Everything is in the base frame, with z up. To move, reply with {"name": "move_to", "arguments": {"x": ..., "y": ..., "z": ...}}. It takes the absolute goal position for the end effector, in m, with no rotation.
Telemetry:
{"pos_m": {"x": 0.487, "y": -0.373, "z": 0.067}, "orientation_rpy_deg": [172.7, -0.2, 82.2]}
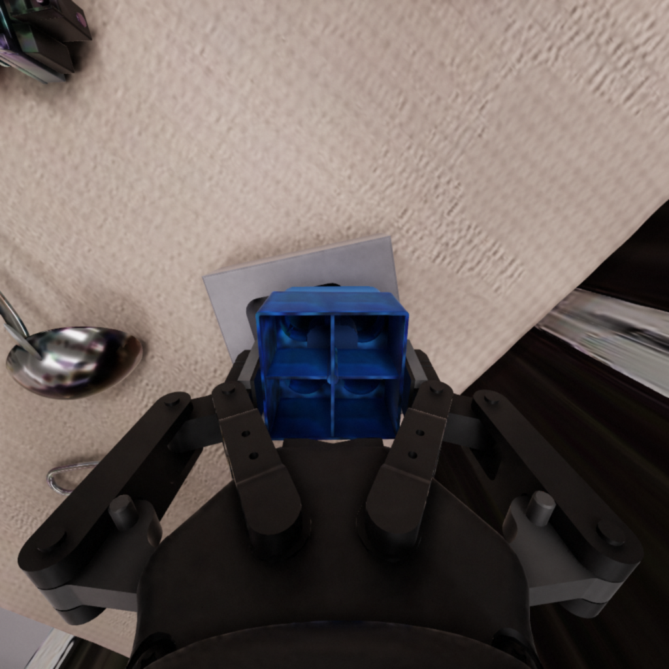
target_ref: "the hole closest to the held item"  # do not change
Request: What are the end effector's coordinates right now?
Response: {"x": 0.487, "y": -0.373, "z": 0.067}
